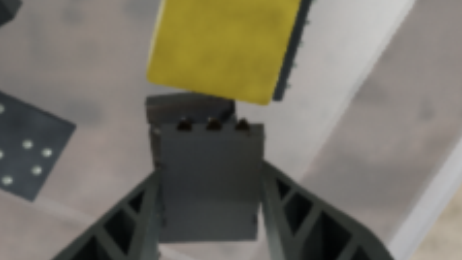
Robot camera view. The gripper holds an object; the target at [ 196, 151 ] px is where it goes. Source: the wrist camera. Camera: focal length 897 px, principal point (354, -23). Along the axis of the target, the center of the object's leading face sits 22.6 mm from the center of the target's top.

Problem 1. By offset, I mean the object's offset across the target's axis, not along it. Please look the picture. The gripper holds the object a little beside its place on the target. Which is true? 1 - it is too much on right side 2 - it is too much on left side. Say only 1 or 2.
1
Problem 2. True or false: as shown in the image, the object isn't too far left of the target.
True
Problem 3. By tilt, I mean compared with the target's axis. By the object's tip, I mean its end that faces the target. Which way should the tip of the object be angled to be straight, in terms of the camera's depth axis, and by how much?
Away from the camera, 7°
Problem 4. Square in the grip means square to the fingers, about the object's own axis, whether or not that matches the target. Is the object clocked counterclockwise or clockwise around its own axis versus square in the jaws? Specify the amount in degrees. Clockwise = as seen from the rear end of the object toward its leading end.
Clockwise, 6°
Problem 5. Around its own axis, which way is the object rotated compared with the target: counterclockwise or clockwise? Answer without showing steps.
Clockwise
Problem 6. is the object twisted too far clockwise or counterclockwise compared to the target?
clockwise
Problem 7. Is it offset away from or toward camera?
Toward
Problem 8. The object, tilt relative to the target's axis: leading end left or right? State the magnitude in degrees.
Left, 1°
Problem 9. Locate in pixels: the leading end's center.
(210, 176)
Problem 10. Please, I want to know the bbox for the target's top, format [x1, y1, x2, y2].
[144, 95, 245, 207]
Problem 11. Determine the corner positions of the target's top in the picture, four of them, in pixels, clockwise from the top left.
(144, 105), (234, 95), (245, 195), (158, 207)
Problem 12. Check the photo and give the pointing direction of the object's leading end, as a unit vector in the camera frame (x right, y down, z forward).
[-0.16, -0.43, 0.89]
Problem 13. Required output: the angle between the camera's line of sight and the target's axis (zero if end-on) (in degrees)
29°
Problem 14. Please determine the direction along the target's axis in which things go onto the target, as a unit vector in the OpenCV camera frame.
[-0.16, -0.31, 0.94]
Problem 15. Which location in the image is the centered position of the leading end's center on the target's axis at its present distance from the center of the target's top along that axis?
(194, 207)
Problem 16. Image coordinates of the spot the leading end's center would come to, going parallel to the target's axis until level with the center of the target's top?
(209, 123)
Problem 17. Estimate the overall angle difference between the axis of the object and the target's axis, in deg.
7°
